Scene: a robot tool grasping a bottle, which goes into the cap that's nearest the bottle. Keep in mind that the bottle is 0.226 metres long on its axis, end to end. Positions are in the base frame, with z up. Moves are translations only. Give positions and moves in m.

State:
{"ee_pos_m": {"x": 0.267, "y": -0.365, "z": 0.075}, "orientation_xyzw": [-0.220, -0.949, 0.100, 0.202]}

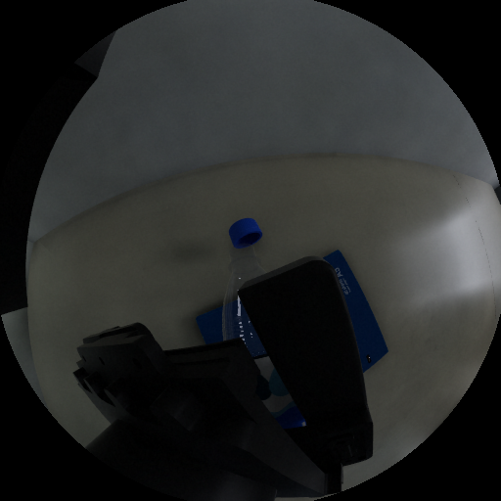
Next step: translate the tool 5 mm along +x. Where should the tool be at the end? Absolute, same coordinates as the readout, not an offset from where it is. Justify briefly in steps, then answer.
Now at {"x": 0.267, "y": -0.365, "z": 0.075}
Move by {"x": 0.005, "y": 0.000, "z": 0.000}
x: 0.267 + 0.005 = 0.272
y: -0.365 + 0.000 = -0.365
z: 0.075 + 0.000 = 0.075
So: {"x": 0.272, "y": -0.365, "z": 0.075}

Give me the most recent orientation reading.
[-0.220, -0.949, 0.100, 0.202]
